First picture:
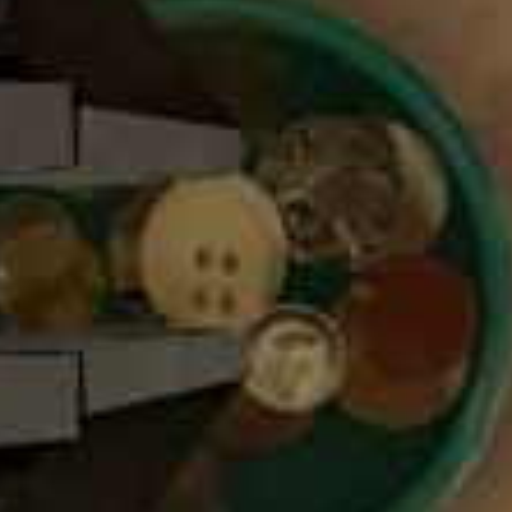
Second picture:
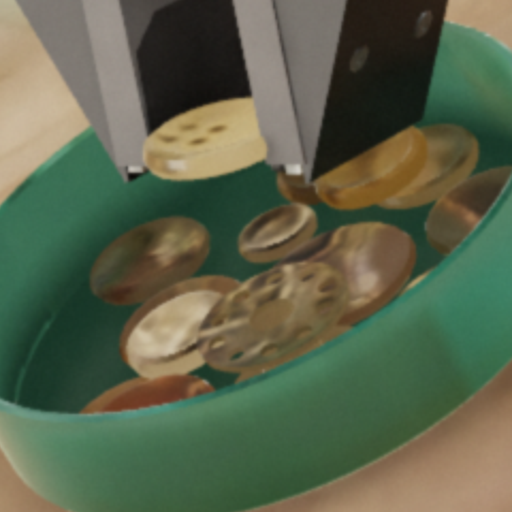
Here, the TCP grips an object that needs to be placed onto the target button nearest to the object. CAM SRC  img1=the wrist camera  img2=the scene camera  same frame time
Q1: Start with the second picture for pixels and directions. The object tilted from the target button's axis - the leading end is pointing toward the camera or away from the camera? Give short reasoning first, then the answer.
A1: Leading end at (222, 153)
10 mm back along its center line: (201, 82)
If it were straight, that would be at (191, 91)
The difference has a component of 5.3 px away from the camera
At about 3.69 px/mm, that's 5.3 / 3.69 = 1.4 mm
Its rear end leans asin(1.4 / 10) = 8° that way, so its leading end points toward the camera
=> toward
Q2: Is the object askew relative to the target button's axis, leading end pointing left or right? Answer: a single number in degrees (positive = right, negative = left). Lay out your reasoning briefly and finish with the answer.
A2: Leading end at (222, 153)
10 mm back along its center line: (201, 82)
If it were straight, that would be at (191, 91)
The difference has a component of 12.3 px right
At about 7.96 px/mm, that's 12.3 / 7.96 = 1.5 mm
Its rear end leans asin(1.5 / 10) = 9° that way, so its leading end points left
=> -9
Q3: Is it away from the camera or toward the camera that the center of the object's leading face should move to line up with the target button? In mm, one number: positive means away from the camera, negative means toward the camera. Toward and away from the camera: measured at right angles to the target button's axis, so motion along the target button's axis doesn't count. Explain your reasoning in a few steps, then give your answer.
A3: Leading end at (222, 153), target button at (332, 272)
Gap along the axis ≈ 27.0 mm
Pushed straight on, it lands at (302, 316)
Its miss has a component of 26.7 px toward the camera
Scale that way ≈ 3.94 px/mm
Offset = 26.7 / 3.94 = 6.8 mm
=> 6.8
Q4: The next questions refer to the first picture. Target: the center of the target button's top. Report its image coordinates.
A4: (183, 255)
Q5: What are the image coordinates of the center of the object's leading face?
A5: (218, 255)
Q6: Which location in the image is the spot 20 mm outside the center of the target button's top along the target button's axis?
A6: (157, 258)
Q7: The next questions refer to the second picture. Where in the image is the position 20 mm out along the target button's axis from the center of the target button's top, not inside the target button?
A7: (274, 153)
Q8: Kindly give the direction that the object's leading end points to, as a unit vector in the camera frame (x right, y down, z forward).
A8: [0.24, 0.90, 0.36]
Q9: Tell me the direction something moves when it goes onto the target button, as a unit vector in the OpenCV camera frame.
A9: [0.35, 0.79, 0.50]
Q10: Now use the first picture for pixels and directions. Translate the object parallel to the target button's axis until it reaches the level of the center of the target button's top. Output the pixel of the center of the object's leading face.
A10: (244, 251)
